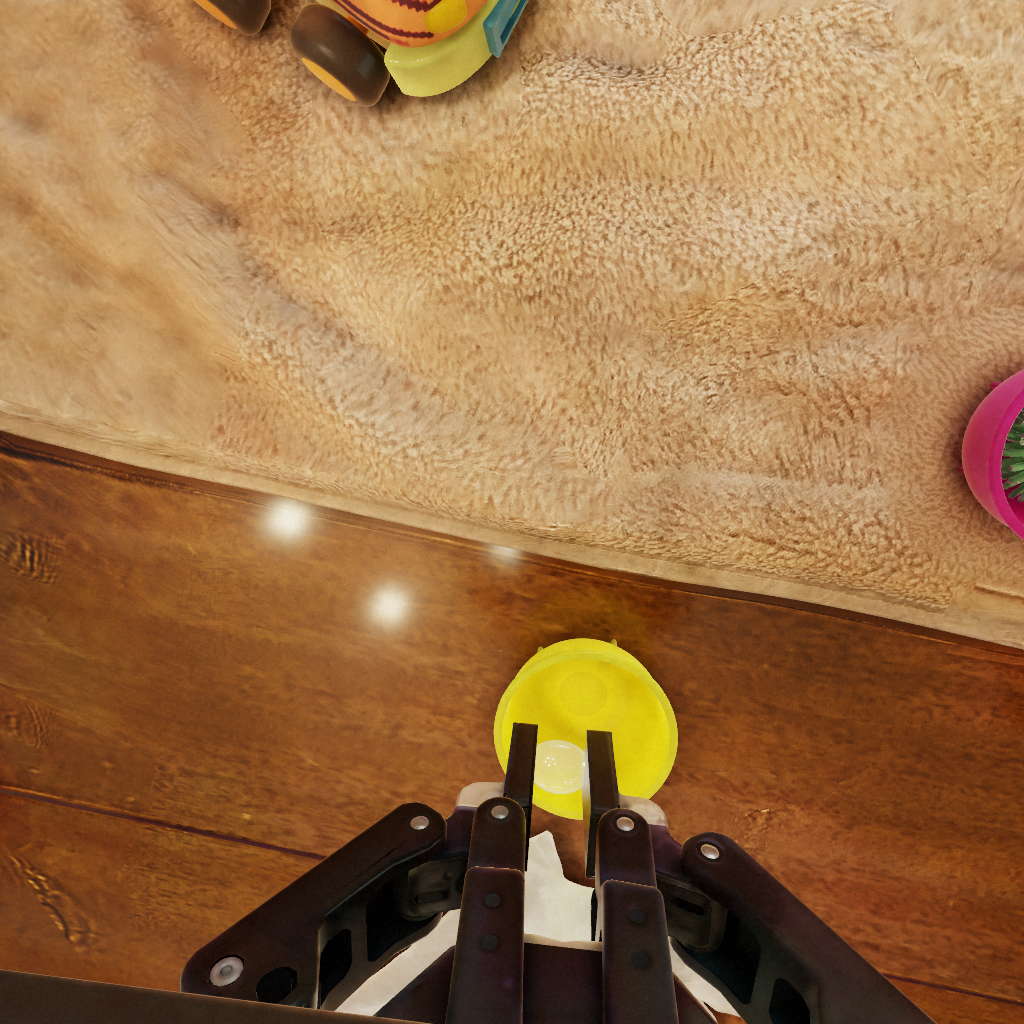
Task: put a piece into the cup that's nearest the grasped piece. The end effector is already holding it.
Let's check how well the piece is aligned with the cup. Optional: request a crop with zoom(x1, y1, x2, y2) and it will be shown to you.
zoom(400, 580, 750, 930)
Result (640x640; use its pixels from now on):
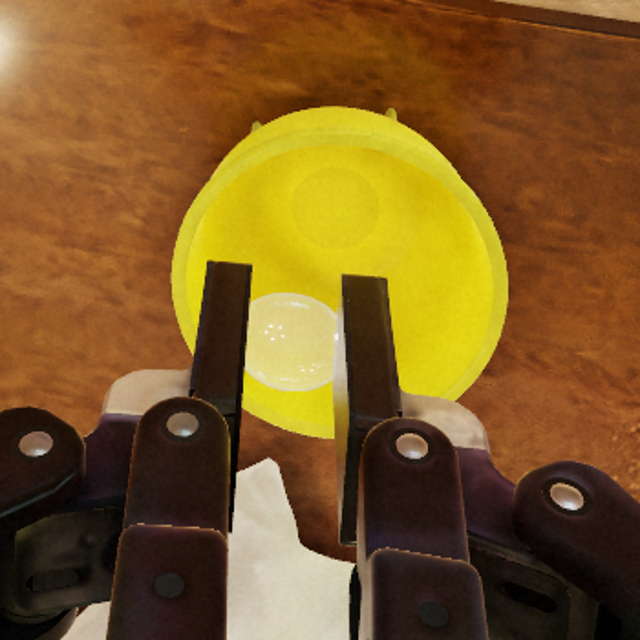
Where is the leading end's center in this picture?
(290, 329)
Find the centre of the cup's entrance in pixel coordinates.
(337, 290)
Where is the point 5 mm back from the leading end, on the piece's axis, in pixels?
(290, 352)
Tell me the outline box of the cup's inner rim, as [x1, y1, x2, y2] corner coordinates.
[185, 146, 493, 427]
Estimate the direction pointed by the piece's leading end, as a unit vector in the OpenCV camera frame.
[0.09, -0.41, 0.91]
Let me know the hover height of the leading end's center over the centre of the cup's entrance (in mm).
13.6 mm
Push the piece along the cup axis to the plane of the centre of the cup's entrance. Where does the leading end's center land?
(292, 287)
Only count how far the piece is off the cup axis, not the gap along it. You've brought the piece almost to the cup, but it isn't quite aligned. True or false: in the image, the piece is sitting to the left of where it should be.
True
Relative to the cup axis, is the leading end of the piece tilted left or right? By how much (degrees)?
0°
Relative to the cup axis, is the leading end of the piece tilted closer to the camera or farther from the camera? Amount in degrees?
Closer, 14°
